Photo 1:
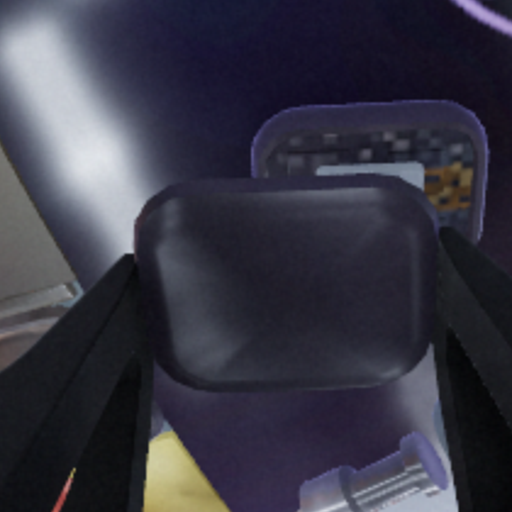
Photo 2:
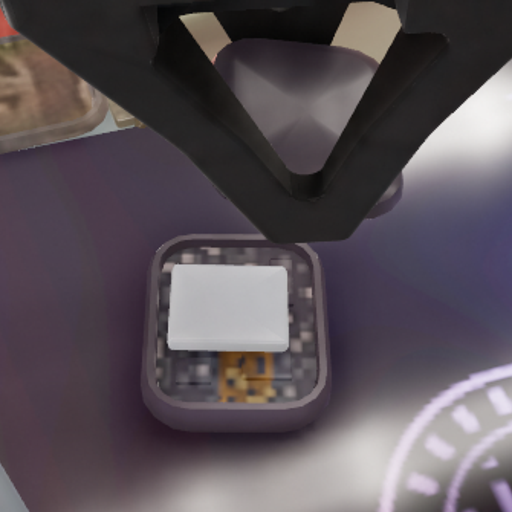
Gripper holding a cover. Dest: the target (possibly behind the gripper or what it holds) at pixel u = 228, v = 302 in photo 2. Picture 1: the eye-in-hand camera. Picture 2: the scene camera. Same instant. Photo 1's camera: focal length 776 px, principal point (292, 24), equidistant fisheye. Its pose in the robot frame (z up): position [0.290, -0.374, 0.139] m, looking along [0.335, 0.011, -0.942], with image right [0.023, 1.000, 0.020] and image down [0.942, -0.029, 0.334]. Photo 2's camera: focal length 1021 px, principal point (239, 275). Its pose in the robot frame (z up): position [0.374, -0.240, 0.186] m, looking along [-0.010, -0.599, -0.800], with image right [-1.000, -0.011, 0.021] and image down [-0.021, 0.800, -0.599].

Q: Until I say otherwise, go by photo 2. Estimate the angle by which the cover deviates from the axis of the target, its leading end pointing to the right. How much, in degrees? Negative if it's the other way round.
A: -6
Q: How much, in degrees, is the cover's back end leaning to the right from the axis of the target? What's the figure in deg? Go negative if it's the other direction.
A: 6
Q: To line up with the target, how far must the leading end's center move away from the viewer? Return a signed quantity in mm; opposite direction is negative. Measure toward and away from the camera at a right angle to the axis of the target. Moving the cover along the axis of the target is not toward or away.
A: -16
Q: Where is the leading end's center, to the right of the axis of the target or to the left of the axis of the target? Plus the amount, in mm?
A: 12 mm right
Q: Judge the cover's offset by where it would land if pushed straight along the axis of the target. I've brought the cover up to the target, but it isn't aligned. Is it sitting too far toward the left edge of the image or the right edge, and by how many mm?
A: The right edge, 12 mm
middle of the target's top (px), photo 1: (370, 225)
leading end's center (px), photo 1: (288, 287)
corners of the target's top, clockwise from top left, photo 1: (316, 172), (426, 168), (419, 272), (317, 277)
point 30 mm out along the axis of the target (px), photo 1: (390, 331)
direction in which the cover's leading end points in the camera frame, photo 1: [-0.02, -0.23, 0.97]
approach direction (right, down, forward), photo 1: [-0.02, -0.33, 0.94]
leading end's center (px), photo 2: (301, 129)
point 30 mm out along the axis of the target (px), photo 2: (231, 205)
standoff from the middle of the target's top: 34 mm
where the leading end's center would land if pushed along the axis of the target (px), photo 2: (290, 242)
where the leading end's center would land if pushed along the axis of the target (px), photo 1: (285, 170)
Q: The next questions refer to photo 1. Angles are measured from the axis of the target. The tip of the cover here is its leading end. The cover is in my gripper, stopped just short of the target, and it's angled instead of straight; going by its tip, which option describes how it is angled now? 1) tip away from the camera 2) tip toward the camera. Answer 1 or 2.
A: 1
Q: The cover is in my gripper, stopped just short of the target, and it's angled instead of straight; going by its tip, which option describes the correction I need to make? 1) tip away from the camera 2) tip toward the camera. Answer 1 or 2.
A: 2
